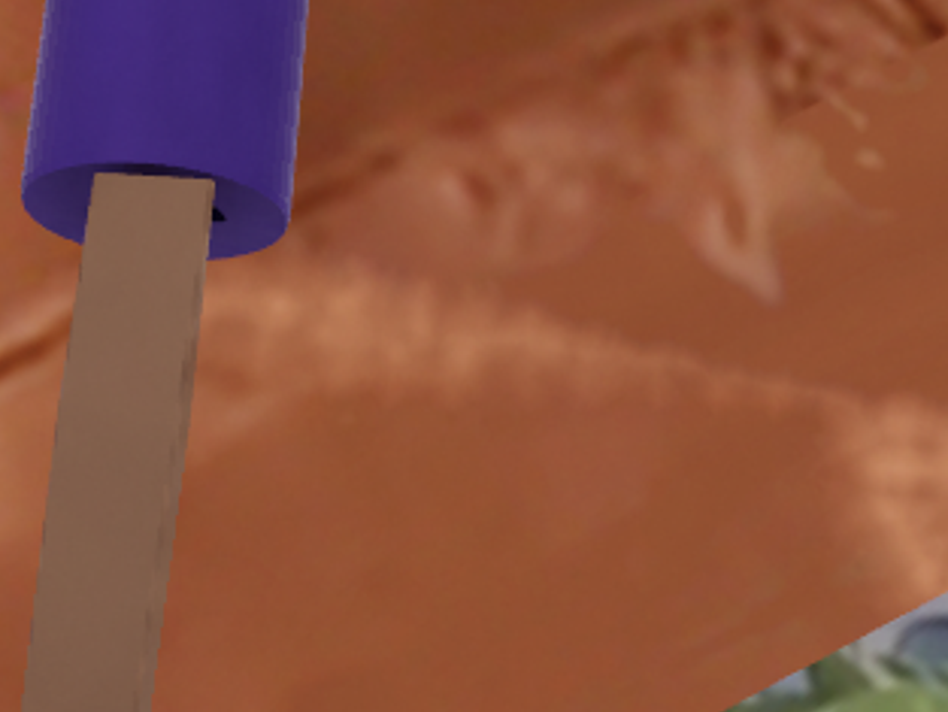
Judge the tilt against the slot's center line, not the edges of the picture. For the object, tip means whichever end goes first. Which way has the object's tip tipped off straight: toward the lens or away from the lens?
Toward the lens, by 10°.
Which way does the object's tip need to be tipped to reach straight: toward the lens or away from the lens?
Away from the lens, by 10°.
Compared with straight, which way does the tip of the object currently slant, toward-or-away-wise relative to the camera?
Toward the camera
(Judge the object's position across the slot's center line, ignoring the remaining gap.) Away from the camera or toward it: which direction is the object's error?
Toward the camera.
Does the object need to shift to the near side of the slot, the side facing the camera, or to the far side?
far
